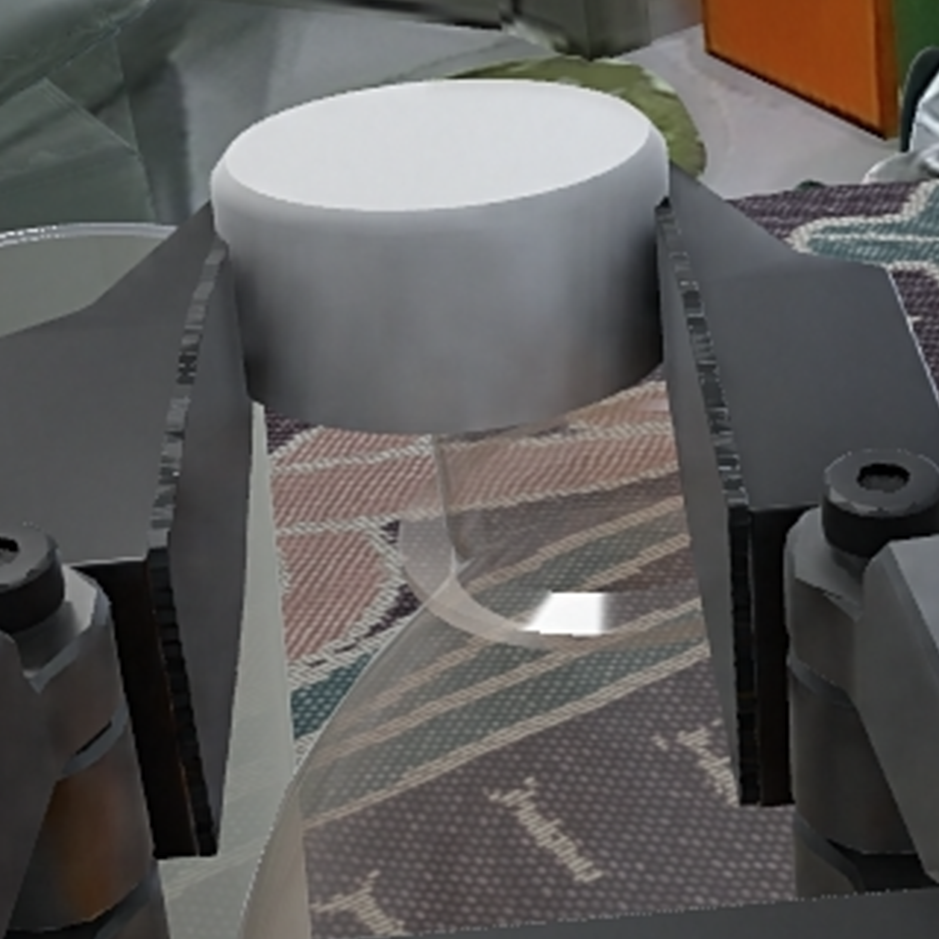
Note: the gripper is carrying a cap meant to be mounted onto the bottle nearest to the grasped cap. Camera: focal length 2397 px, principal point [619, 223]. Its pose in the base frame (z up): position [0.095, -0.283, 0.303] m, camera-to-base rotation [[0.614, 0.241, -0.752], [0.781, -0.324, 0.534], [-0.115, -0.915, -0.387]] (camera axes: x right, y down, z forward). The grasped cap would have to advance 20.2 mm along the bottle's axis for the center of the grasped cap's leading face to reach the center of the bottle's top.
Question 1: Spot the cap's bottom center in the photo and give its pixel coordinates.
[454, 341]

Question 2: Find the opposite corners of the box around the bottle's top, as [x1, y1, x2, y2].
[397, 390, 856, 623]

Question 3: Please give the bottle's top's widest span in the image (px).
462 px

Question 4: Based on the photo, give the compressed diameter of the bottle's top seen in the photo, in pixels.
227 px

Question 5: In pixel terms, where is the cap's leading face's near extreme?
[461, 433]

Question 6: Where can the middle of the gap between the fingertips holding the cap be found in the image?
[447, 206]

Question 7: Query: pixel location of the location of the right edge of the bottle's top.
[853, 462]

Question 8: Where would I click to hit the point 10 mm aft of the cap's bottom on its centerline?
[443, 212]

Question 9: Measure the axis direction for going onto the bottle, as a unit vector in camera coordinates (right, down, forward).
[0.11, 0.91, 0.39]

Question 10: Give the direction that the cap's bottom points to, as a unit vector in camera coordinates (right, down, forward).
[0.05, 0.94, 0.34]

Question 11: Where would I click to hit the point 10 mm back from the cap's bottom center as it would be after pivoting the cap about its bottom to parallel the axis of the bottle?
[434, 215]

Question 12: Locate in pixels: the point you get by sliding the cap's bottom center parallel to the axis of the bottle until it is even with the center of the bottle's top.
[491, 578]

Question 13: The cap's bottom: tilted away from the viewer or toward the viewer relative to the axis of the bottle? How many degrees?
toward, 3°

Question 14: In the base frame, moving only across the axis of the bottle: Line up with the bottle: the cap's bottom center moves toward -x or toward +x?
-x

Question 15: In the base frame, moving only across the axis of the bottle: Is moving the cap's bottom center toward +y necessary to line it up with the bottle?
yes

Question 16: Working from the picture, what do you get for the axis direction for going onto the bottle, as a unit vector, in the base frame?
[0.00, 0.00, -1.00]

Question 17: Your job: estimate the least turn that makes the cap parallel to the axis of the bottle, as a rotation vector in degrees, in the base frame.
[5, 0, 0]

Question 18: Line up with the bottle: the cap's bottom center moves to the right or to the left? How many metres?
right, 0.0113 m

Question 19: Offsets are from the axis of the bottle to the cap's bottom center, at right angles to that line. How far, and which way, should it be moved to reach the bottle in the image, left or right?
11.3 mm right

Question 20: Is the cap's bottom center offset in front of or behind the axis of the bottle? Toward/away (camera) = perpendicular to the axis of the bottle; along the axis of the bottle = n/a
in front

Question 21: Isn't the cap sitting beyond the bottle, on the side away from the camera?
No

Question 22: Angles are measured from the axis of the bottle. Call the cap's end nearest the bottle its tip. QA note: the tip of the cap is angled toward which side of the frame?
Left

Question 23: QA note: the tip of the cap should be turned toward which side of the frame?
Right
